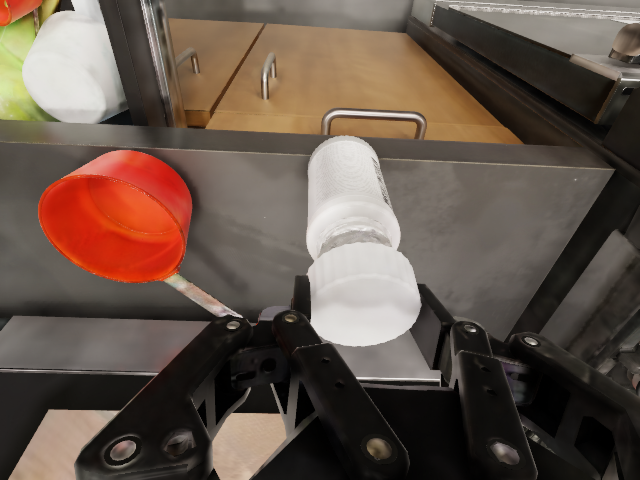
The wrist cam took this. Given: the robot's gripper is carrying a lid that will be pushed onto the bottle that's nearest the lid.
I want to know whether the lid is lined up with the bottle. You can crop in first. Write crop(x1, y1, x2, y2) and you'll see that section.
crop(250, 140, 450, 340)
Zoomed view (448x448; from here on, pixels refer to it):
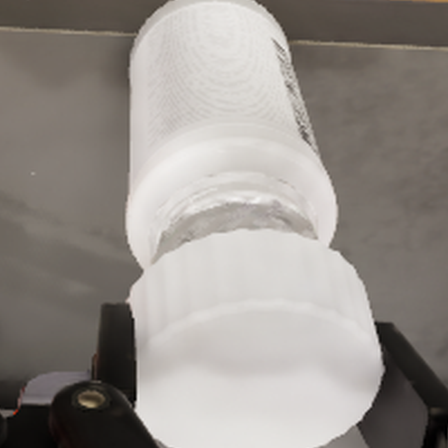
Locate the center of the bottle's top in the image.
(237, 265)
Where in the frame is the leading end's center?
(243, 318)
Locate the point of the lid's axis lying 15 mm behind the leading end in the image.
(251, 375)
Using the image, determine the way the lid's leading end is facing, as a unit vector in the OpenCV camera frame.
[-0.02, -0.66, 0.75]
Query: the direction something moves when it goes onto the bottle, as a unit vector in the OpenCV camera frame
[-0.02, -0.64, 0.77]
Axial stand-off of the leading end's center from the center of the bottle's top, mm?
22.0 mm
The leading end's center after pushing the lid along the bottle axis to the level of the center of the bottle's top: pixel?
(234, 249)
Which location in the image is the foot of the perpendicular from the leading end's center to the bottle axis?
(246, 334)
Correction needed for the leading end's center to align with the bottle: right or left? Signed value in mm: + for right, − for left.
0.1
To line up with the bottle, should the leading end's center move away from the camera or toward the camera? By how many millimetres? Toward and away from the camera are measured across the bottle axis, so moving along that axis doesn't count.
Away, 5.1 mm
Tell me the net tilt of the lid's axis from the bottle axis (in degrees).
2 degrees
